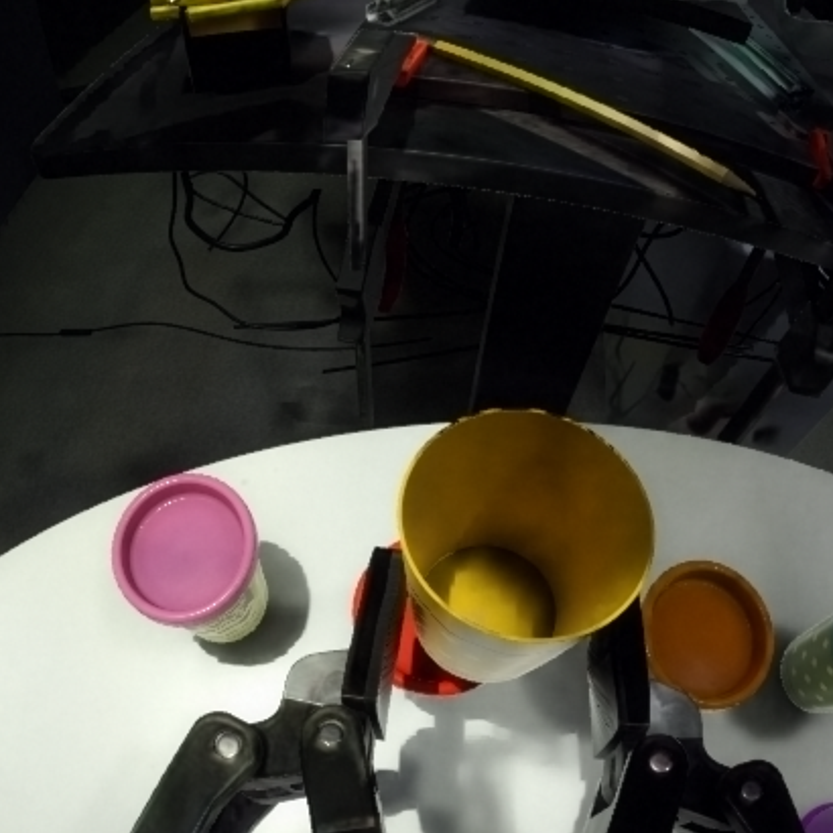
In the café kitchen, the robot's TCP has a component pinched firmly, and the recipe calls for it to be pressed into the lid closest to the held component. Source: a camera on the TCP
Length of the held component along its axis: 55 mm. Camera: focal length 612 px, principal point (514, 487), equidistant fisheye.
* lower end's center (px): (485, 612)
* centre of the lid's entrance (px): (438, 610)
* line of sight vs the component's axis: 20°
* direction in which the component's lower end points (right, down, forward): [-0.19, 0.49, 0.85]
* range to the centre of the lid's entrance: 18.3 cm
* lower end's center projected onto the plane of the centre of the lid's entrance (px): (474, 636)
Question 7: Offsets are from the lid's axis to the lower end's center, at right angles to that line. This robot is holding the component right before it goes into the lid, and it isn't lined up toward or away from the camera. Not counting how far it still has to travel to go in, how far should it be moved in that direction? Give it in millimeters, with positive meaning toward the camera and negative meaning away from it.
-4.3 mm
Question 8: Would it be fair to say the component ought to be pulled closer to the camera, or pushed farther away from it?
pushed
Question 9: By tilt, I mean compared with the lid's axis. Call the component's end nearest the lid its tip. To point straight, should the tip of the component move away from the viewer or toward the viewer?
away
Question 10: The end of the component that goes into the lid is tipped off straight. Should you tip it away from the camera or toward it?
away
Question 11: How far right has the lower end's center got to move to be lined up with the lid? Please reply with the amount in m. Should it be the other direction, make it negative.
-0.0125
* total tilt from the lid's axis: 3°
